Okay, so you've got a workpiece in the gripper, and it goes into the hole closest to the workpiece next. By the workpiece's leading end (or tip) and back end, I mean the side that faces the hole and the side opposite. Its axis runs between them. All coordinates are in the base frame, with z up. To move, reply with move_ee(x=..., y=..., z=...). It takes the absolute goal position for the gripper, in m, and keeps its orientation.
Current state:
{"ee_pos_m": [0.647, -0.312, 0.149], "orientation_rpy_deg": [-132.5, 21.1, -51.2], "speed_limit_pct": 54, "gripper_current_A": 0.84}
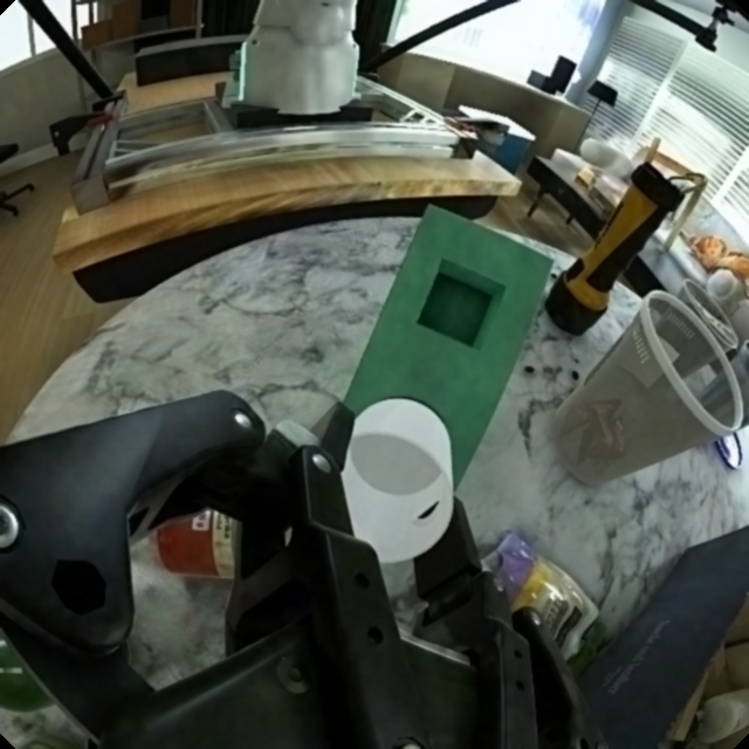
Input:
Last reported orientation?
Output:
[-132.5, 21.1, -51.2]
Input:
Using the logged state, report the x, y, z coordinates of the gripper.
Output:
[0.647, -0.312, 0.149]
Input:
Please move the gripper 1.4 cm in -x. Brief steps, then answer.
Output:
Now at [0.647, -0.312, 0.149]
Move by [-0.014, 0.000, 0.000]
x: 0.647 - 0.014 = 0.633
y: -0.312 + 0.000 = -0.312
z: 0.149 + 0.000 = 0.149
Answer: move_ee(x=0.633, y=-0.312, z=0.149)
